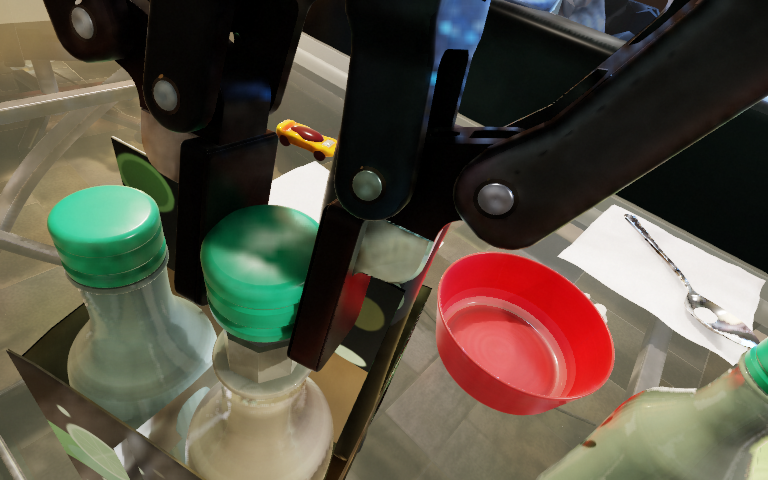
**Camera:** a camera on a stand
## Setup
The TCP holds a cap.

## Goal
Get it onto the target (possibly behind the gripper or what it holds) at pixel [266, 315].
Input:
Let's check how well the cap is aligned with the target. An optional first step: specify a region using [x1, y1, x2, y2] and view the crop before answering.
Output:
[190, 190, 380, 380]
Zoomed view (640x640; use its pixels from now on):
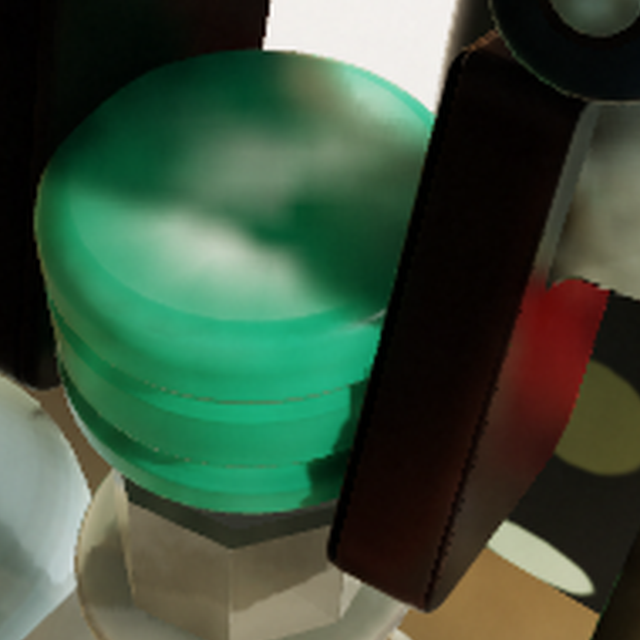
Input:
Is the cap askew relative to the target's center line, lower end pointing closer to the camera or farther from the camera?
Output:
farther
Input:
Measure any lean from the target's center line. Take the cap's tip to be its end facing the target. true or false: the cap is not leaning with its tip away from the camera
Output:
false
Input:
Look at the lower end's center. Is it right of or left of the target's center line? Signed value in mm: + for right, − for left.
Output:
0
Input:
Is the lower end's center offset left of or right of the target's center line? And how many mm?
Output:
0 mm
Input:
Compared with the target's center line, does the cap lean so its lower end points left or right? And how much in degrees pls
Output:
2.2 deg right
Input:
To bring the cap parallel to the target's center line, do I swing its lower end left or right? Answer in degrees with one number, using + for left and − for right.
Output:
2.2
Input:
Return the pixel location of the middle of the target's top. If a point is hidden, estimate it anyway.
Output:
[259, 423]
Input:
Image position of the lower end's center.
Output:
[267, 348]
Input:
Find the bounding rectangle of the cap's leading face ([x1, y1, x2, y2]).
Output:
[62, 207, 458, 516]
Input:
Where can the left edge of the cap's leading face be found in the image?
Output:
[64, 352]
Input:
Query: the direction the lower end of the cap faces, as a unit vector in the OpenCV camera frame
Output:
[-0.17, 0.69, 0.70]
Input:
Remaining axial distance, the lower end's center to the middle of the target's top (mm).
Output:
8 mm
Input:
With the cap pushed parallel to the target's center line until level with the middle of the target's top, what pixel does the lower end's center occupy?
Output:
[264, 425]
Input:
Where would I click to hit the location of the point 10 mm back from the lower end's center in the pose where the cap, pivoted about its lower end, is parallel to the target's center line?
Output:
[271, 244]
